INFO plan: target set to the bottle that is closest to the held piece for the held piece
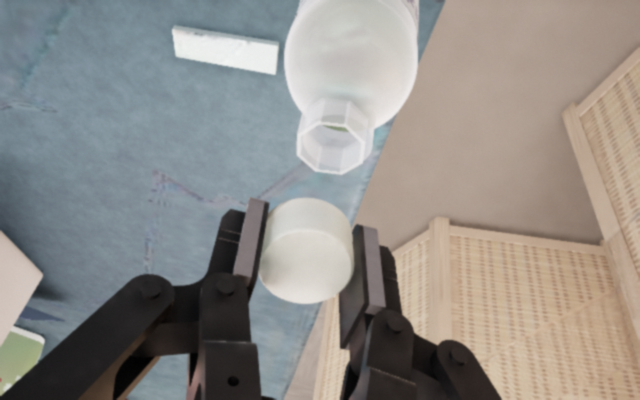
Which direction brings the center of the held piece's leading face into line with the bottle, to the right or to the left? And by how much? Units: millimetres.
right, 3.1 mm
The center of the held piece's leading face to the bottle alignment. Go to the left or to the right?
right
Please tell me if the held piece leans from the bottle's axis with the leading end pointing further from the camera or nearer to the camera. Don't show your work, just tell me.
further
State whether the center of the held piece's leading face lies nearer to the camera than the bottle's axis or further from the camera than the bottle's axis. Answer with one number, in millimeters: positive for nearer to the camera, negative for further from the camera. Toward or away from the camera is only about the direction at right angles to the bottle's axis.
-13.3
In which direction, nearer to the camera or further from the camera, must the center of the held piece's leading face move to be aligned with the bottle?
nearer
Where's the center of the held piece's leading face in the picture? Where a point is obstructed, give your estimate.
x=305, y=237
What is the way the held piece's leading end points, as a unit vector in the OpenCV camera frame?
[-0.02, -0.52, 0.85]
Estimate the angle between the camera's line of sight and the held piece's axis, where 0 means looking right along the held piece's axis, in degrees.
35 degrees
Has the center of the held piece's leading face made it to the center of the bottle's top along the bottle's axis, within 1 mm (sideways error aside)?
no
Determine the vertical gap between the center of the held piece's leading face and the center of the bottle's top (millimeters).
31.3 mm
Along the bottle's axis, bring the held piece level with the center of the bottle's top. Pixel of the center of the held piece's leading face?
x=317, y=173
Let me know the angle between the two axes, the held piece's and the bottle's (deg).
18 degrees
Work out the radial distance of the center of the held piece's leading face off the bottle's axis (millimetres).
13.6 mm
